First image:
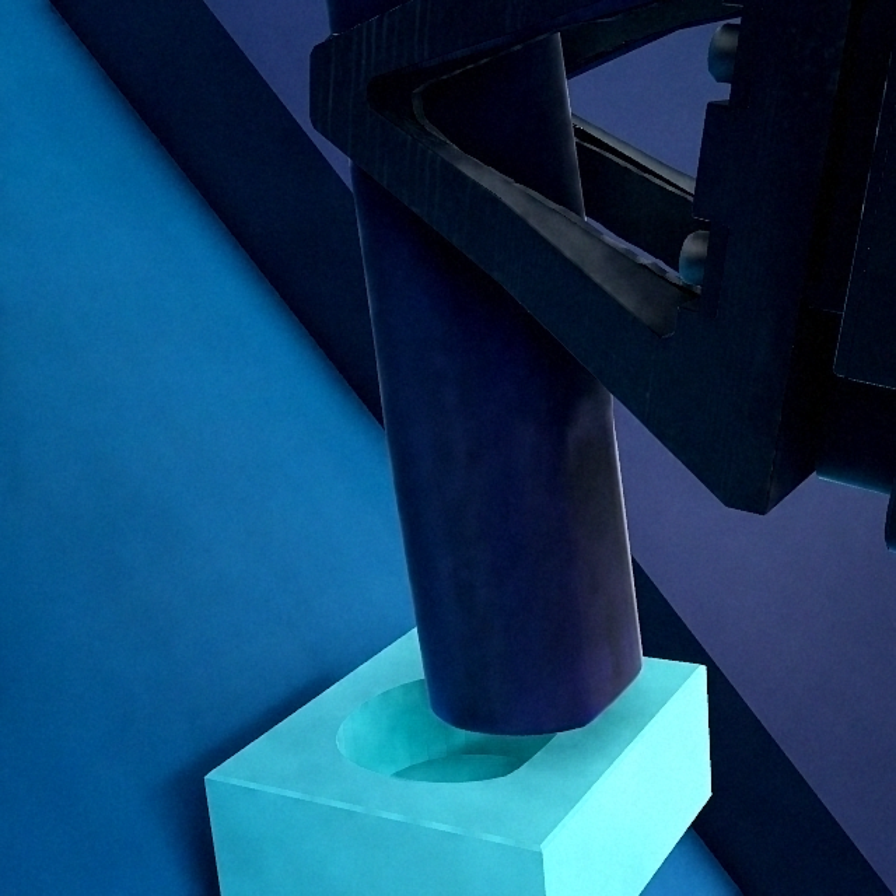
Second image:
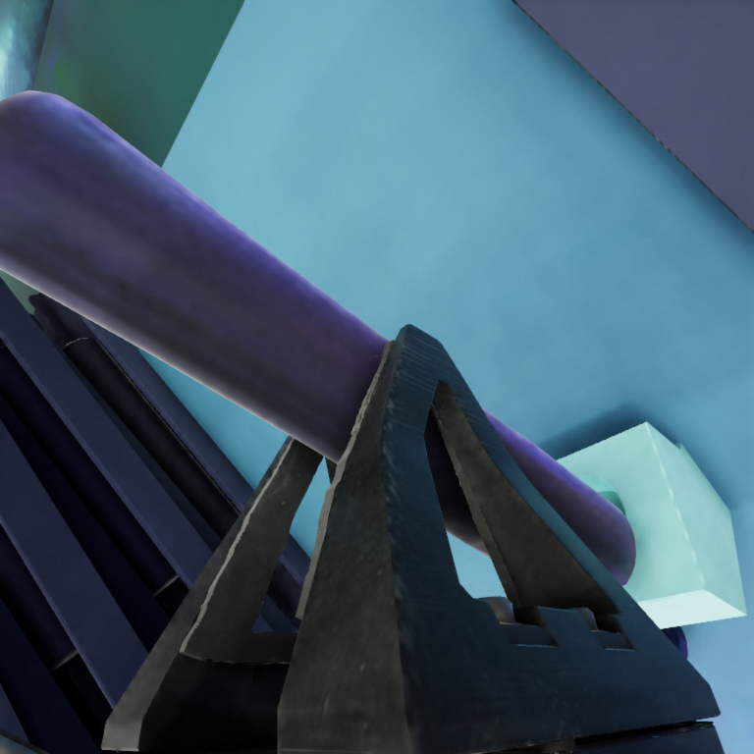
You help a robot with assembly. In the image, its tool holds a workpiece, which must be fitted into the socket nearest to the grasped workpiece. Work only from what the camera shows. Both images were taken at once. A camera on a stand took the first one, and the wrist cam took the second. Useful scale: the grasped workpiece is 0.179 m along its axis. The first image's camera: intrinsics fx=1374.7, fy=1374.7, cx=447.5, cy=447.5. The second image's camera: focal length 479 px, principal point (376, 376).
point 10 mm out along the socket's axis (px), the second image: (556, 516)
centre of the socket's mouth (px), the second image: (573, 526)
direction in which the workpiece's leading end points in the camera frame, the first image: [0.14, 0.97, 0.21]
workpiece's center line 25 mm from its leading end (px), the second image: (538, 518)
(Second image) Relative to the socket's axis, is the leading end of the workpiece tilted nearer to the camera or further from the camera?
nearer
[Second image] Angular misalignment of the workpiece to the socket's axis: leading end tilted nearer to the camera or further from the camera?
nearer
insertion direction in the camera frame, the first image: [0.09, 0.97, 0.25]
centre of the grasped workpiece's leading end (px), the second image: (587, 551)
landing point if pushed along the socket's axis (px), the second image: (595, 555)
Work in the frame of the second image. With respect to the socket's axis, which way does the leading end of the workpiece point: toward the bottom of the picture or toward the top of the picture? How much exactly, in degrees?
3° down
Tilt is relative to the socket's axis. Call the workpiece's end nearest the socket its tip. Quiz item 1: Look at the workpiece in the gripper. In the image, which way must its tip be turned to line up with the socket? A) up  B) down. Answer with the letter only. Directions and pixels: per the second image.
A
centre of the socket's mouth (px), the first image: (459, 723)
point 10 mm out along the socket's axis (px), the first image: (453, 664)
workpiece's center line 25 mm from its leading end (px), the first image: (516, 537)
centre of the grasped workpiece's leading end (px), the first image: (538, 692)
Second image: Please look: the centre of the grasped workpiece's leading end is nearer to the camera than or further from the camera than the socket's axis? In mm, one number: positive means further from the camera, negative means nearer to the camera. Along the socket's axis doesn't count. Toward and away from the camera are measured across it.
-12
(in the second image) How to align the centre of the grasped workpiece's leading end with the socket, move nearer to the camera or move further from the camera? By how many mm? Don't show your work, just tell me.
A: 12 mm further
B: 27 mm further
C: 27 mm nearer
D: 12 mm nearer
A
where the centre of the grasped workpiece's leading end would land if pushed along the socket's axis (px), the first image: (540, 720)
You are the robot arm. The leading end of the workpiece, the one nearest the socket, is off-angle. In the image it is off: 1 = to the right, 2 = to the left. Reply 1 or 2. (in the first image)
1
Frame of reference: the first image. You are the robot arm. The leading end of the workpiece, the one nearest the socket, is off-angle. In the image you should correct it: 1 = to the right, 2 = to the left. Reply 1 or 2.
2
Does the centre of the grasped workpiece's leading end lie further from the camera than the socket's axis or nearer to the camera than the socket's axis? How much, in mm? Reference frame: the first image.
1 mm nearer
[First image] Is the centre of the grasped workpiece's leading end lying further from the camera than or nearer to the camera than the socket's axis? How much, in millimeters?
1 mm nearer
